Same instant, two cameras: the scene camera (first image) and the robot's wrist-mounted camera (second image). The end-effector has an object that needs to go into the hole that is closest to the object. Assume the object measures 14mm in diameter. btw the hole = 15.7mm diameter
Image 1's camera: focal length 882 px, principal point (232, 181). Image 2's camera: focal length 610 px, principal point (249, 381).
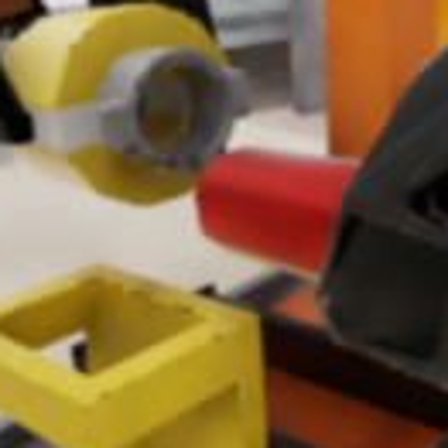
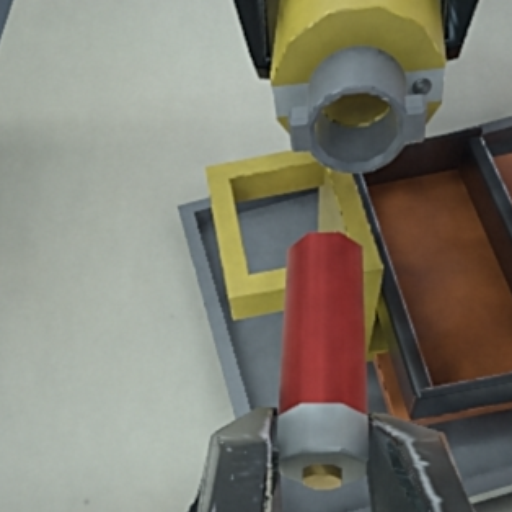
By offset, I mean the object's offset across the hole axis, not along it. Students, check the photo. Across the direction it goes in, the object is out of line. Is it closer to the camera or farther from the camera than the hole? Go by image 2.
Farther

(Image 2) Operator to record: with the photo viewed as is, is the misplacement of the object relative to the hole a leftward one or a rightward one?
Leftward
